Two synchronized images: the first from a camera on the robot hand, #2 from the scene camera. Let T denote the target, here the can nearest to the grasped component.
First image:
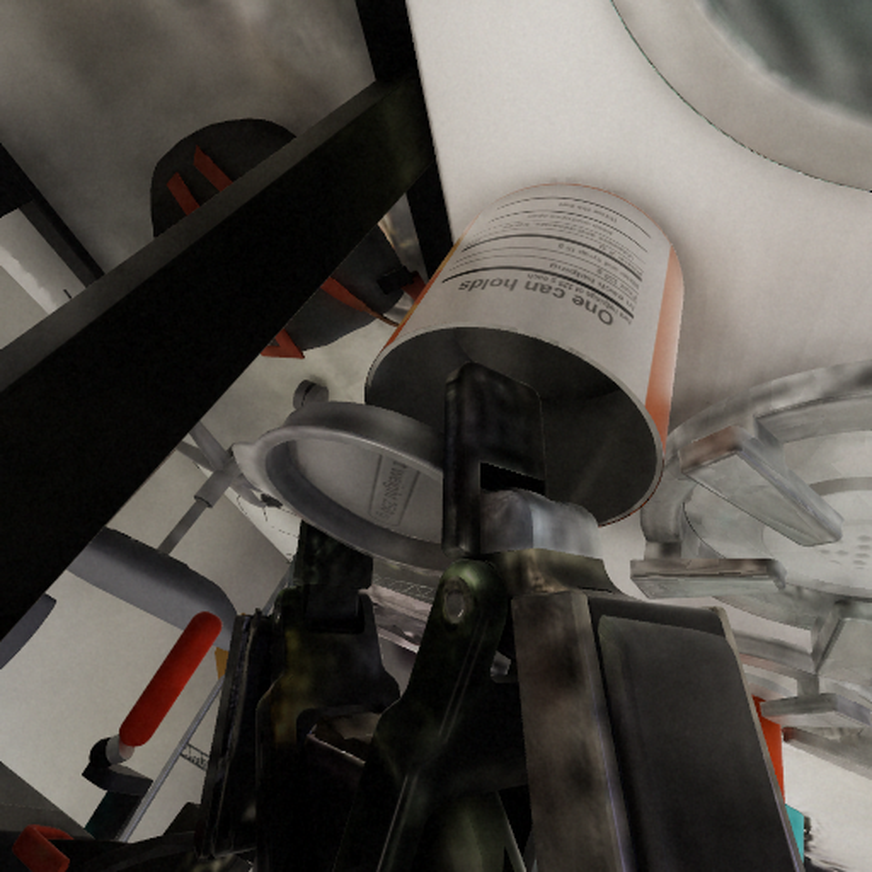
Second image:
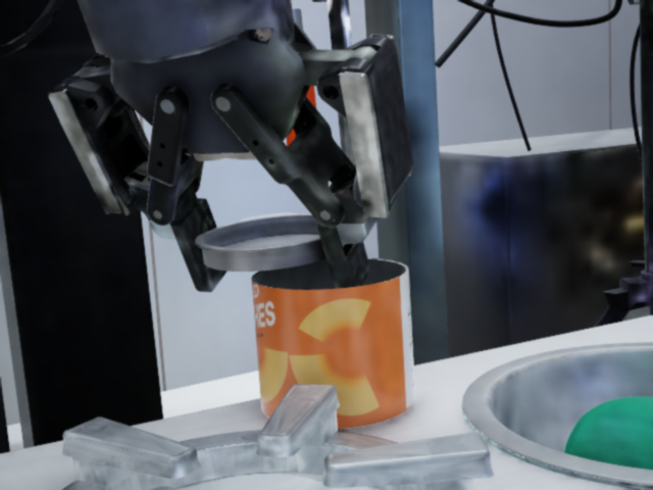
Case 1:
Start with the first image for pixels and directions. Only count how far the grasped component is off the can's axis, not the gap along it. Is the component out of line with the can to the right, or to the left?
left

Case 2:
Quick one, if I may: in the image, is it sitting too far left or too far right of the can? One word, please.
left

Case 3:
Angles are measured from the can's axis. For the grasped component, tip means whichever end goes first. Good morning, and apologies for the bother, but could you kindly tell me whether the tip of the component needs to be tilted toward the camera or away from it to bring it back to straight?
Away

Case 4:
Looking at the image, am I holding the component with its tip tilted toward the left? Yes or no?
Yes

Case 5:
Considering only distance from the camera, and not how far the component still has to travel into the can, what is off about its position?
It is too far from the camera
